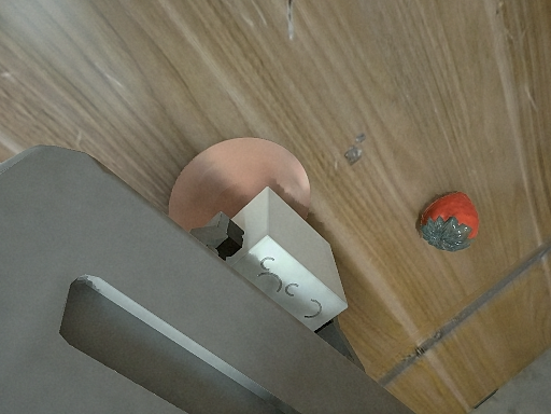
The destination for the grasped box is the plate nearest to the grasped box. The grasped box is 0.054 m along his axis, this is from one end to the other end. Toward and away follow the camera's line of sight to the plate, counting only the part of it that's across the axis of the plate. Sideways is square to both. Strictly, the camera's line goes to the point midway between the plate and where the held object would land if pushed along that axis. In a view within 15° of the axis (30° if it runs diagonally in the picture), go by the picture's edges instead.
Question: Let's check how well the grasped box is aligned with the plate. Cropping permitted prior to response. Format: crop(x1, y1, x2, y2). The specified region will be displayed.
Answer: crop(180, 110, 400, 330)
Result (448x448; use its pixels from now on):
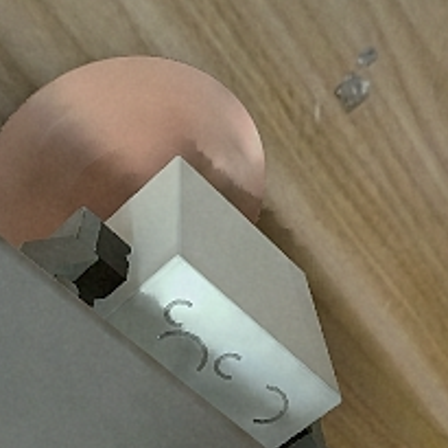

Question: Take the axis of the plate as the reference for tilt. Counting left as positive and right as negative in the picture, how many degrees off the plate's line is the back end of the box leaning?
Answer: 16°

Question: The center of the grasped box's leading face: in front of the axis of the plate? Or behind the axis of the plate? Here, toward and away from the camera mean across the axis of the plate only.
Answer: Behind

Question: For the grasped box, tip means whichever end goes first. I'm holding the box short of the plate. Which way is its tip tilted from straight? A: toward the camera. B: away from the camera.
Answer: B

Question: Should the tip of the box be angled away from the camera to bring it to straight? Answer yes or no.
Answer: no
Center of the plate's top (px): x=139, y=214
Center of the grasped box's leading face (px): x=178, y=272
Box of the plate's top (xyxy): [51, 132, 219, 289]
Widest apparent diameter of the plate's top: 175 px
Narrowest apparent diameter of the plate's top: 147 px
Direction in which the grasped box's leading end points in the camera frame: [-0.02, -0.43, 0.90]
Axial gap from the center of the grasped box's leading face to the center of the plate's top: 32.8 mm
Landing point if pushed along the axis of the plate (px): x=146, y=221
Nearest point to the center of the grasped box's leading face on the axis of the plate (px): x=169, y=265
